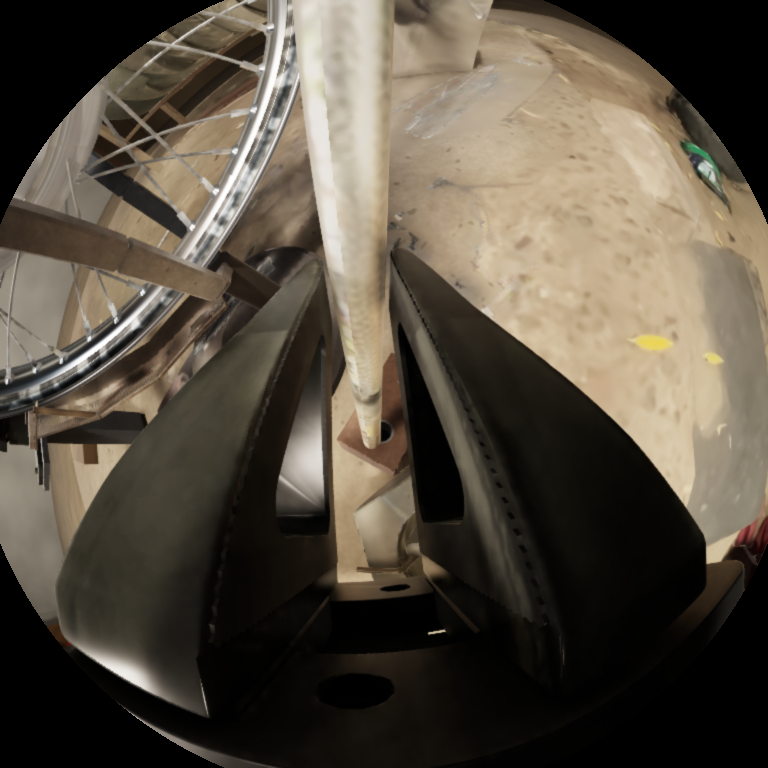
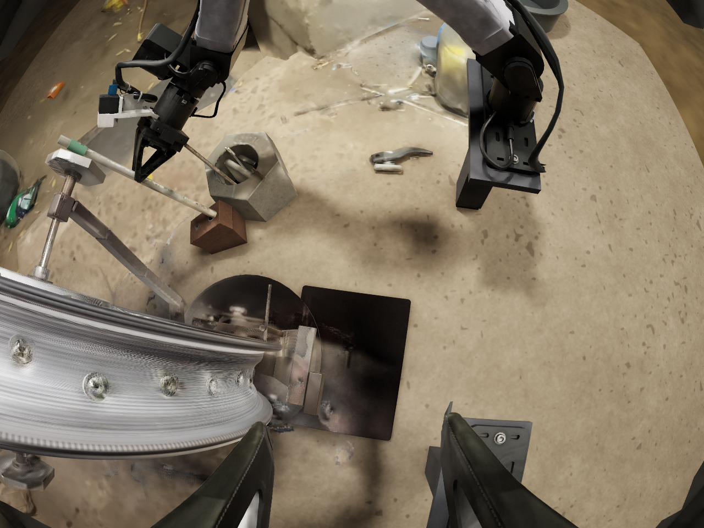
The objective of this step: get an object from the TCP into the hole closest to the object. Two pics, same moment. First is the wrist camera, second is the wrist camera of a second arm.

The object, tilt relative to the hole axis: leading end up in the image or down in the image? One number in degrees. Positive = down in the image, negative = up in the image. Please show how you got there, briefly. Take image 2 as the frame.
Leading end at [214, 214]
50 mm back along its center line: [193, 204]
If it were straight, that would be at [193, 204]
The difference has a component of 0.4 px up in the image
At about 0.57 px/mm, that's 0.4 / 0.57 = 0.7 mm
Its back end leans asin(0.7 / 50) = 1° that way, so its leading end points down in the image
Answer: 1
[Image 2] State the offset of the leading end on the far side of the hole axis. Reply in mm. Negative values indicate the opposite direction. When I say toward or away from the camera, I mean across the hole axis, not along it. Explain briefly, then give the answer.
Image 2: leading end at [214, 214], hole at [211, 216]
Image 1: leading end at [371, 440], hole at [381, 431]
Let g be the gap along the axis, d the offset away from image 2's camera, and s the offset downward in image 2
s ≈ -4.7 mm
In image 2 it looks -4.0 mm out along the axis: 0.85 g + 0.52 d = -4.0
In image 1 it looks -7.1 mm across the axis (right is positive): 0.94 d - 0.34 s = -7.1
Solving: g = 1.0 mm, d = -9.3 mm
Answer: -9.3
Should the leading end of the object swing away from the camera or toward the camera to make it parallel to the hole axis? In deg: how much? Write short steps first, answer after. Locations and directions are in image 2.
If it were straight, the object would be seen about 58° from end-on
It's seen about 59° from end-on
Its back end leans 59 - 58 = 1° away from the camera, so its leading end points toward the camera
Answer: Away, 1°
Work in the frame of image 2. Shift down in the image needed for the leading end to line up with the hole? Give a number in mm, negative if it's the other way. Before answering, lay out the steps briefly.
Leading end at [214, 214], hole at [211, 216]
Gap along the axis ≈ 1.0 mm
Pushed straight in, it lands at [214, 214]
Its miss has a component of 2.6 px up in the image
Scale that way ≈ 0.54 px/mm
Offset = 2.6 / 0.54 = 4.8 mm
Answer: 4.8
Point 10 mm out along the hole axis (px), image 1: [381, 427]
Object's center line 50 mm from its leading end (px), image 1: [370, 422]
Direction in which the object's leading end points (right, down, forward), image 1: [-0.02, 0.41, 0.91]
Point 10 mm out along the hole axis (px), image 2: [207, 214]
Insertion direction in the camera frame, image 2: [0.51, 0.26, 0.82]
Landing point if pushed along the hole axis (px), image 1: [371, 440]
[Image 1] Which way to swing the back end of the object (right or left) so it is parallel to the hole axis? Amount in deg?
Left, 1°
